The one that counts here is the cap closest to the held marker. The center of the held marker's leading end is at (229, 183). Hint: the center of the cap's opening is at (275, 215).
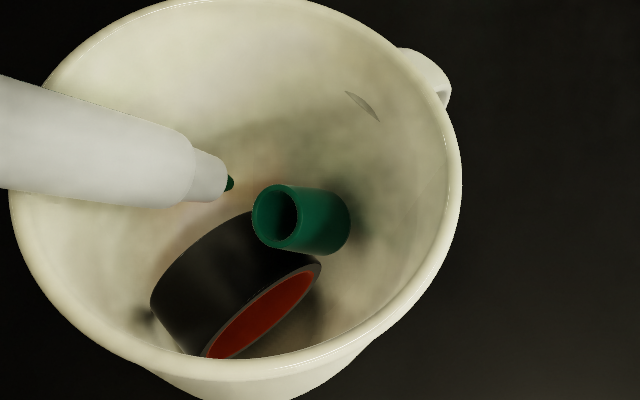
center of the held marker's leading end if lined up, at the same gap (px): (249, 211)
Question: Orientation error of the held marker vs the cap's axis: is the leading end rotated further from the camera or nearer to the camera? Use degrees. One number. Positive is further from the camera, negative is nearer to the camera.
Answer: 3
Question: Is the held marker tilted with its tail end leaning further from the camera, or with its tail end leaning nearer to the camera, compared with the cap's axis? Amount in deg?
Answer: nearer, 3°
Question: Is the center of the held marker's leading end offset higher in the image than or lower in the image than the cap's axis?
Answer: higher
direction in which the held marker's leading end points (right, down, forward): [0.51, 0.12, 0.85]
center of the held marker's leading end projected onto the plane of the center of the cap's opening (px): (255, 189)
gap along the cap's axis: 10 mm
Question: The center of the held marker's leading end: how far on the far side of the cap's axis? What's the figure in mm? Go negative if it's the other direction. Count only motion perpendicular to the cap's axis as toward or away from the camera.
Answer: 8
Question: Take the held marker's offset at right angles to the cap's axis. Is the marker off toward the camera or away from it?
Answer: away
